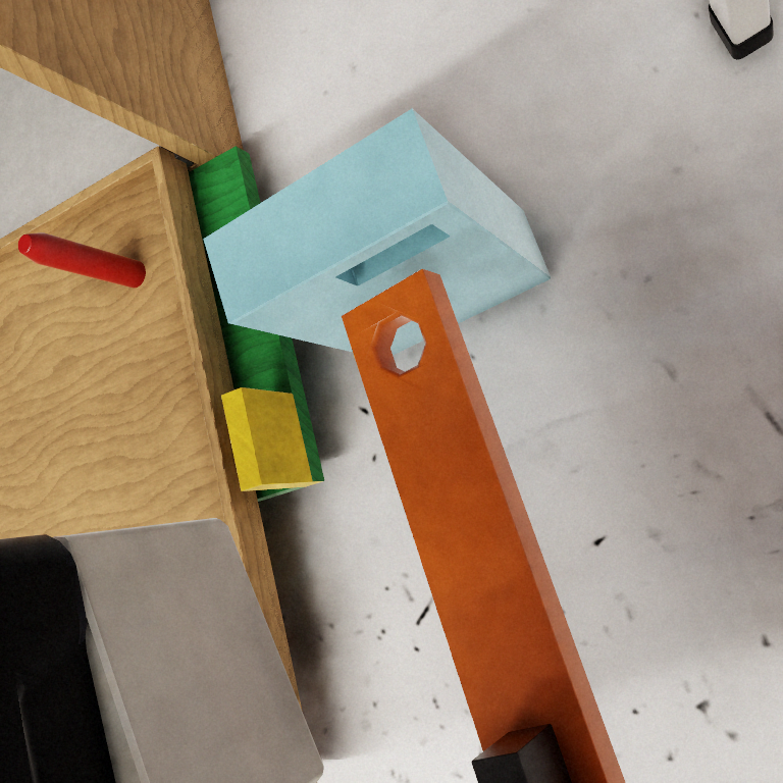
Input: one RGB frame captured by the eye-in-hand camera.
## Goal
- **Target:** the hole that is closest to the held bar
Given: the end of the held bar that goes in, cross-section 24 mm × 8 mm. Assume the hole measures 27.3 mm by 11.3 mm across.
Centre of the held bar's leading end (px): [389, 295]
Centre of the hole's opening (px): [392, 256]
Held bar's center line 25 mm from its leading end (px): [424, 395]
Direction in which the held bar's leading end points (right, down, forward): [-0.31, -0.92, 0.24]
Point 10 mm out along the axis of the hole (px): [405, 293]
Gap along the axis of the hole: 10.8 mm
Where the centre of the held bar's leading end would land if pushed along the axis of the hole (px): [374, 253]

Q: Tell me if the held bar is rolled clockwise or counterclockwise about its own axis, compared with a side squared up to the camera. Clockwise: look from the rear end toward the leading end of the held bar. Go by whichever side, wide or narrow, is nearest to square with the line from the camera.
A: Counterclockwise

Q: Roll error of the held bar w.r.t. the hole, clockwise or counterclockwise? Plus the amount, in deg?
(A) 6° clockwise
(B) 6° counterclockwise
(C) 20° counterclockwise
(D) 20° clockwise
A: B

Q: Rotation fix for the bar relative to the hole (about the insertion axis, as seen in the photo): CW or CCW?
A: CW

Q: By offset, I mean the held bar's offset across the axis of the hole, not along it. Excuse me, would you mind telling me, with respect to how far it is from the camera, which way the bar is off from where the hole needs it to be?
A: Too near the camera

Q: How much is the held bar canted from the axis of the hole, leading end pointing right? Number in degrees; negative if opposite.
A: 0

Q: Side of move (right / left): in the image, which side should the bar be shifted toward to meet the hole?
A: Right
